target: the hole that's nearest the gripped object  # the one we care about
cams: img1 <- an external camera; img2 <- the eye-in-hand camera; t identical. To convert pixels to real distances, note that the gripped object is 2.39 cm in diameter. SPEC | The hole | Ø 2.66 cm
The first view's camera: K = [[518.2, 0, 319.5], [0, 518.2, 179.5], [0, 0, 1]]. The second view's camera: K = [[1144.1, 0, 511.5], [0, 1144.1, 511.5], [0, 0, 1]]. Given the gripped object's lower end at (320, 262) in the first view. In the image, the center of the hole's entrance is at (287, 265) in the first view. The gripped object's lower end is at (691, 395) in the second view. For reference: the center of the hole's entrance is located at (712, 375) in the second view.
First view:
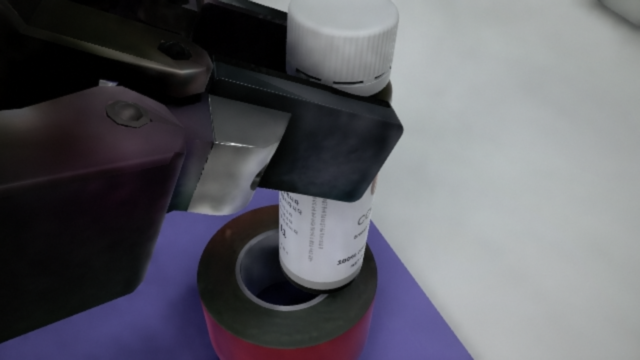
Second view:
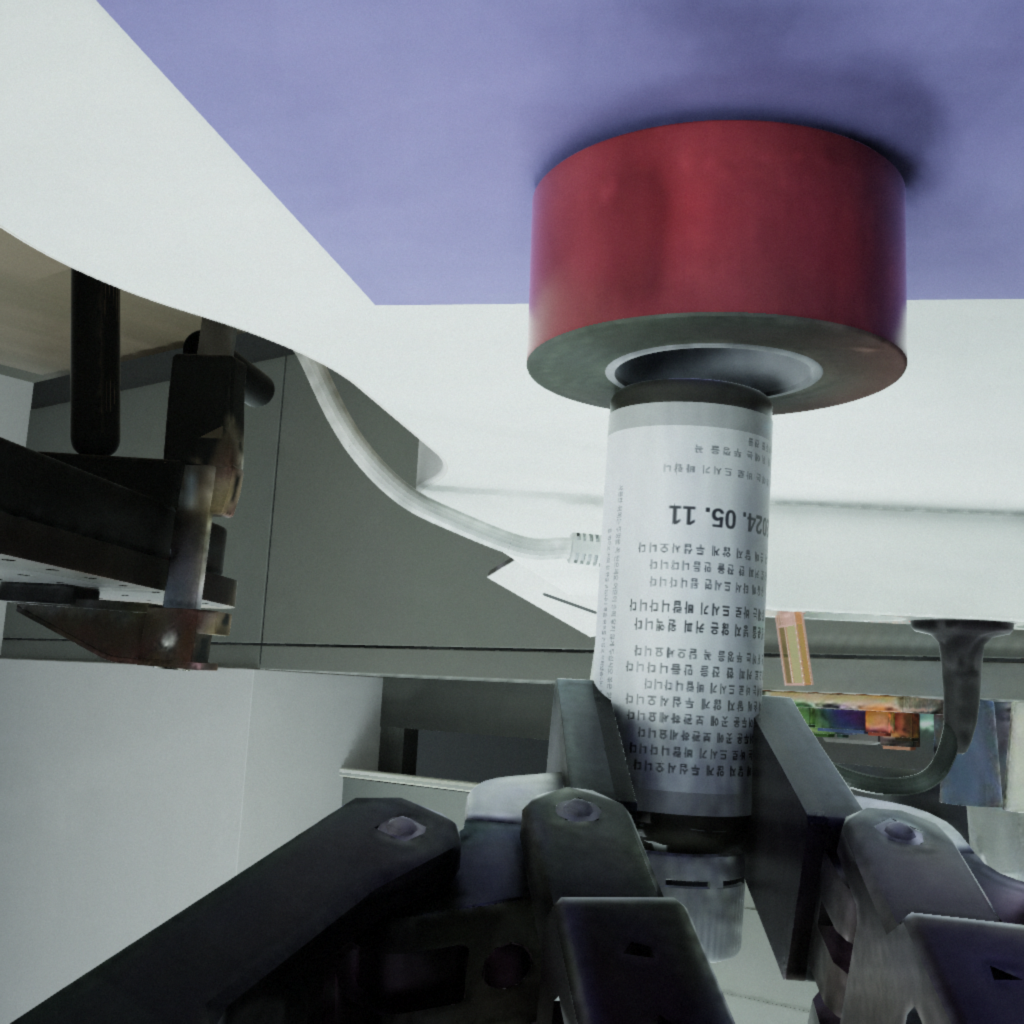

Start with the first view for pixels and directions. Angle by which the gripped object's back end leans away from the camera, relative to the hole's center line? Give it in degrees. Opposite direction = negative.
-1
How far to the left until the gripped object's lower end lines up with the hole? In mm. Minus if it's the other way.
10
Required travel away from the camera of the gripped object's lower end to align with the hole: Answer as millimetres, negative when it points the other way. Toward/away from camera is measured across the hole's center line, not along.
-1
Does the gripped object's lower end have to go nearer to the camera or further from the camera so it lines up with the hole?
Nearer
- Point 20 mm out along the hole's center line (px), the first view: (287, 218)
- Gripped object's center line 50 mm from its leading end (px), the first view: (333, 125)
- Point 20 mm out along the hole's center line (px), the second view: (708, 517)
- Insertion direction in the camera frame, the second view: [0.05, -0.99, 0.15]
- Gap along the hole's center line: 1 mm
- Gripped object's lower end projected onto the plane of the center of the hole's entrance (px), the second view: (691, 392)
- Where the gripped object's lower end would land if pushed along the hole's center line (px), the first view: (320, 263)
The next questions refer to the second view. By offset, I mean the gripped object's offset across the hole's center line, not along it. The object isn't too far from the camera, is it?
Yes, it is.
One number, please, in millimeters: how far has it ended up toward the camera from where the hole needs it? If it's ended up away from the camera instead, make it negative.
-9 mm
